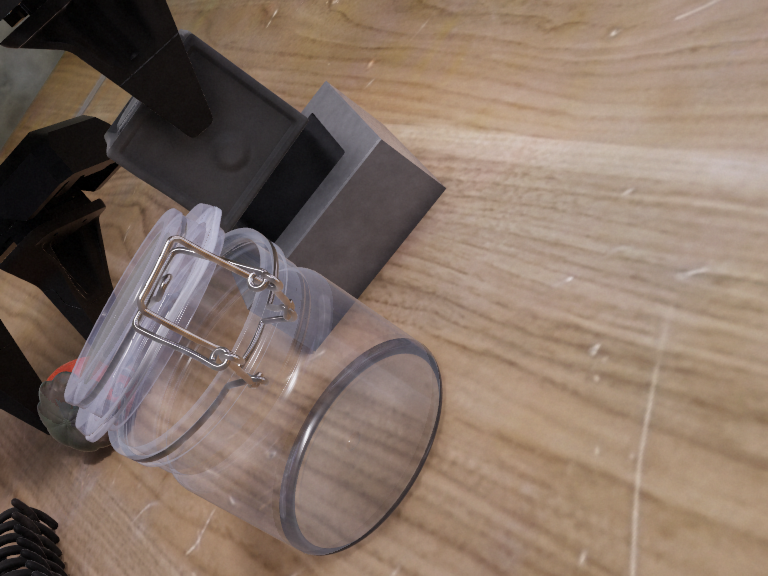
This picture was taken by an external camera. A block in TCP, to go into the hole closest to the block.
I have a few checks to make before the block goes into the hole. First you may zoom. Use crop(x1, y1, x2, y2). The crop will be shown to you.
crop(140, 40, 420, 320)
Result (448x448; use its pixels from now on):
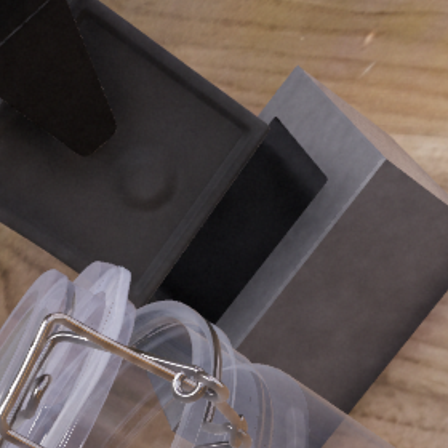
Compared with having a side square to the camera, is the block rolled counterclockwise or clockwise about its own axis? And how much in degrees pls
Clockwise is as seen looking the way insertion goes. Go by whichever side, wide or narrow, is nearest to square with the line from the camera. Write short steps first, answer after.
Across its leading end, its midline runs from (127, 294) to (253, 115)
Square to the camera, that would run from (127, 294) to (252, 115)
So it's rolled about 2° clockwise
Answer: Clockwise, 2 degrees
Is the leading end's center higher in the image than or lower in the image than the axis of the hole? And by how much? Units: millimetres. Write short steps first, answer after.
Leading end at (190, 205), hole at (232, 233)
Gap along the axis ≈ 13.4 mm
Pushed straight in, it lands at (231, 234)
Its miss has a component of 1.6 px toward the bottom of the picture
Scale that way ≈ 3.95 px/mm
Offset = 1.6 / 3.95 = 0.4 mm
Answer: Lower, 0.4 mm
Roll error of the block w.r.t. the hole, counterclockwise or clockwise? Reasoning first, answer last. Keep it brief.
Across its leading end, its midline runs from (127, 294) to (253, 115)
Matched to the hole, that would run from (126, 291) to (255, 117)
So it's rolled about 6° counterclockwise
Answer: Counterclockwise
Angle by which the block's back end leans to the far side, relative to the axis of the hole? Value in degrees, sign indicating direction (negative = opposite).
8
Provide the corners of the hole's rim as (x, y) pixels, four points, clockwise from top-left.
(275, 115), (328, 179), (186, 360), (147, 280)
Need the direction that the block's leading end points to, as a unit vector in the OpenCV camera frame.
[0.78, 0.54, 0.33]
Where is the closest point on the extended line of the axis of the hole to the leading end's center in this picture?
(191, 204)
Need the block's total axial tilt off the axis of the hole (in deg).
8 degrees
